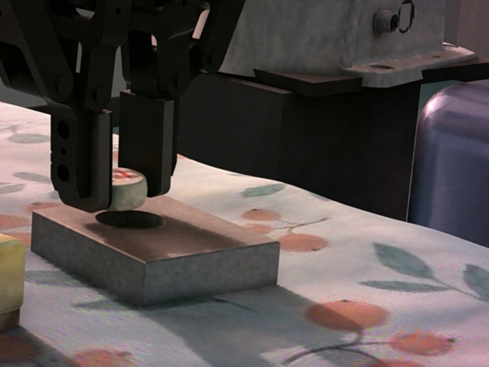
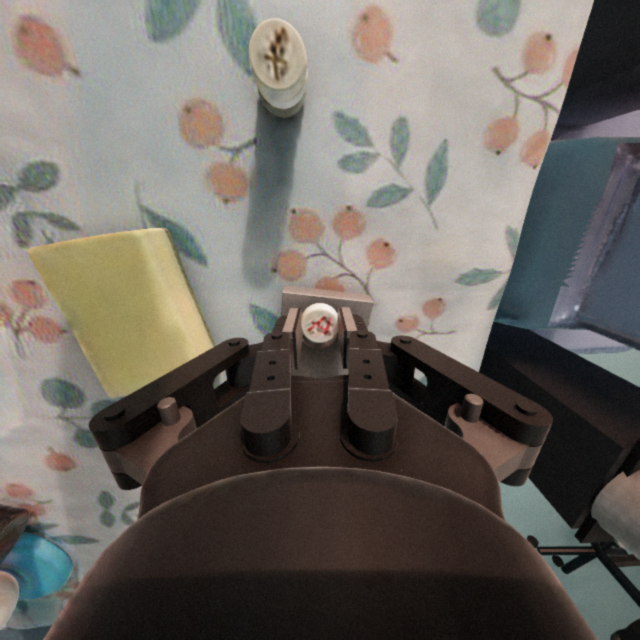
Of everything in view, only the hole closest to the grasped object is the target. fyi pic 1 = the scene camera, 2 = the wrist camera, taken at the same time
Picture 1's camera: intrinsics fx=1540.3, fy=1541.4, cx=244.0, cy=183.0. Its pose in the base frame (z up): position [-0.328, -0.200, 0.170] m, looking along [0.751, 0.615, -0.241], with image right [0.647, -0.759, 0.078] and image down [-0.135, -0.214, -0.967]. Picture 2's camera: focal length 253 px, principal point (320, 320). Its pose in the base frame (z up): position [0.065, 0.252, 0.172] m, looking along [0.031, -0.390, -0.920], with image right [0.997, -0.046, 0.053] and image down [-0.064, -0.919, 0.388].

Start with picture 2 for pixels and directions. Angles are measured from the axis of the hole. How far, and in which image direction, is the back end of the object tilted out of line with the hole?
3° to the left
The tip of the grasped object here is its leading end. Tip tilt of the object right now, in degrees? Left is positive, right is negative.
-3°
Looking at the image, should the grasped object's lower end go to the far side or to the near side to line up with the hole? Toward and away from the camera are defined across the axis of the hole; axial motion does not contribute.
Far side
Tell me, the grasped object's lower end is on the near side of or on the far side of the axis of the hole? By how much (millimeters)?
10.5 mm to the near side
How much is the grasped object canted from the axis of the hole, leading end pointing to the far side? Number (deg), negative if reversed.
-1
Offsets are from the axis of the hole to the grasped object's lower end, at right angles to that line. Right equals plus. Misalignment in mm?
2.0 mm
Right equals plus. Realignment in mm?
-2.0 mm
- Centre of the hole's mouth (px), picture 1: (130, 219)
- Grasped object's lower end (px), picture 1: (113, 201)
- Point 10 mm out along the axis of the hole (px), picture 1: (132, 192)
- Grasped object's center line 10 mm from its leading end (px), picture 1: (114, 176)
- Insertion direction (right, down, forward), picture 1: [-0.08, 0.97, 0.24]
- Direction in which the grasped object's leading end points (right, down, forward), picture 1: [-0.06, 0.95, 0.30]
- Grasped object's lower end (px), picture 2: (320, 319)
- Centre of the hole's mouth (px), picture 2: (318, 332)
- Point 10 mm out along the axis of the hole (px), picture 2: (319, 338)
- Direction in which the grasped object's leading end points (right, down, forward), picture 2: [0.00, -0.41, 0.91]
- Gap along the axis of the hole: 3.9 mm
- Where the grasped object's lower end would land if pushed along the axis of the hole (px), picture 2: (319, 317)
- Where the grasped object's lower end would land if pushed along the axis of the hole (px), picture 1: (112, 212)
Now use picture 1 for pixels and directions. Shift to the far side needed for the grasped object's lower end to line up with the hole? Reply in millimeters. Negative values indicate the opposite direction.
-8.3
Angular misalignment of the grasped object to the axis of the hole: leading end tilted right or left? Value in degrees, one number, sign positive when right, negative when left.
1
